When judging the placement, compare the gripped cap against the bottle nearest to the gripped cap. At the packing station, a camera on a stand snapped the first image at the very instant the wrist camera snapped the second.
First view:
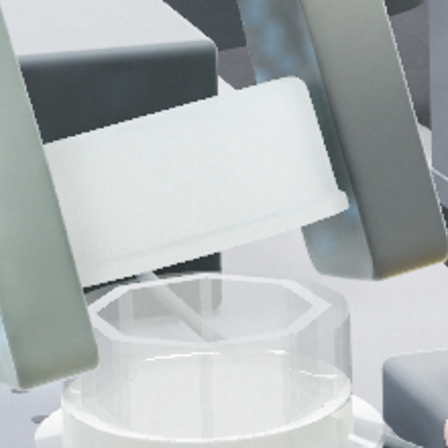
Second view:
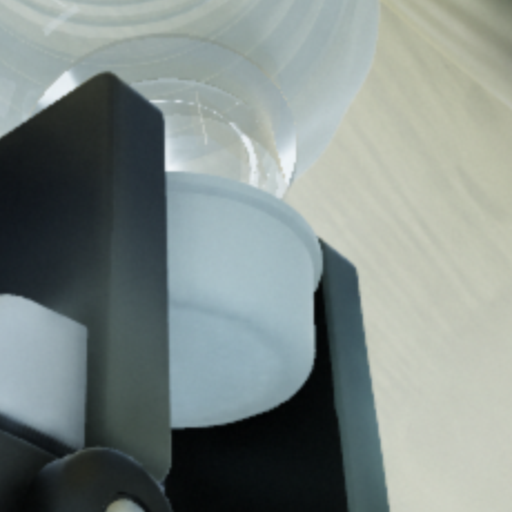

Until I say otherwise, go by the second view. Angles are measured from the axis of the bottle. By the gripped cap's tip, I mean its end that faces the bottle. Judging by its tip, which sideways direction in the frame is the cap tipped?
Right
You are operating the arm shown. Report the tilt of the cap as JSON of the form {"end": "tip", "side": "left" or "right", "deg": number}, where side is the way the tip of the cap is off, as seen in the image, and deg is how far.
{"end": "tip", "side": "right", "deg": 8}
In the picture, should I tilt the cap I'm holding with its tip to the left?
Yes
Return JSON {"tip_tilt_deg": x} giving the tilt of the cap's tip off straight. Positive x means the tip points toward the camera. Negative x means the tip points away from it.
{"tip_tilt_deg": 17}
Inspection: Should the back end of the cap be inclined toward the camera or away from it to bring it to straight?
The back end should be inclined 17° toward the camera.
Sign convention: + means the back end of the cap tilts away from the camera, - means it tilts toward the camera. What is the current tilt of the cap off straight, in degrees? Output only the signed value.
+17
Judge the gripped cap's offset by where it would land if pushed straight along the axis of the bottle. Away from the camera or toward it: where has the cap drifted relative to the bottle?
Away from it
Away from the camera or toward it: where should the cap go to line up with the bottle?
Toward it
